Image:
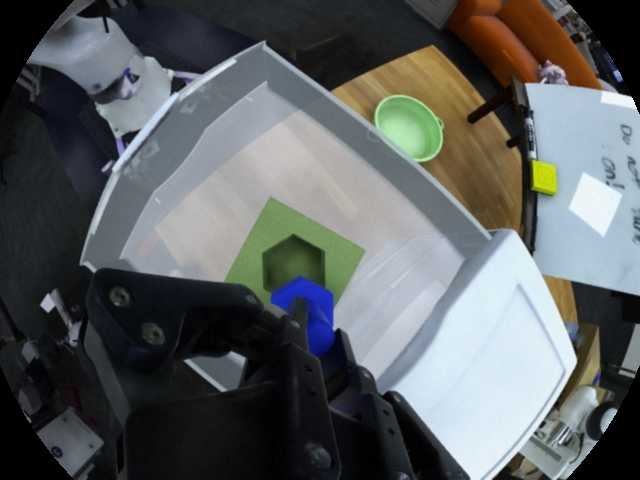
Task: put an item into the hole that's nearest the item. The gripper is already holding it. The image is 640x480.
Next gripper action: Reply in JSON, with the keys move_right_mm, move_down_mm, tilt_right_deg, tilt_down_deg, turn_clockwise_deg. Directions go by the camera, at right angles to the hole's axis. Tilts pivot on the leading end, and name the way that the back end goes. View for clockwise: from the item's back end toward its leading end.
{"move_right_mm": -4.9, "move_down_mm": -27.9, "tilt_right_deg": -6, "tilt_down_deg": -3, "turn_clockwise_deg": 0}
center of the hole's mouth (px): (293, 270)
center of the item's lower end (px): (300, 307)
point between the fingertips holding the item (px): (312, 327)
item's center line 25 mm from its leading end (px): (305, 319)
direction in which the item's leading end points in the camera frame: [-0.20, -0.03, 0.98]
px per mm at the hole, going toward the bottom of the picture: 1.3
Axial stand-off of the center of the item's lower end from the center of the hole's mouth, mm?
Can't tell exactly when looking along the axis: probably 2 to 20 mm. A side view would help.
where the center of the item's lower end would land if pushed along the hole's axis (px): (300, 306)
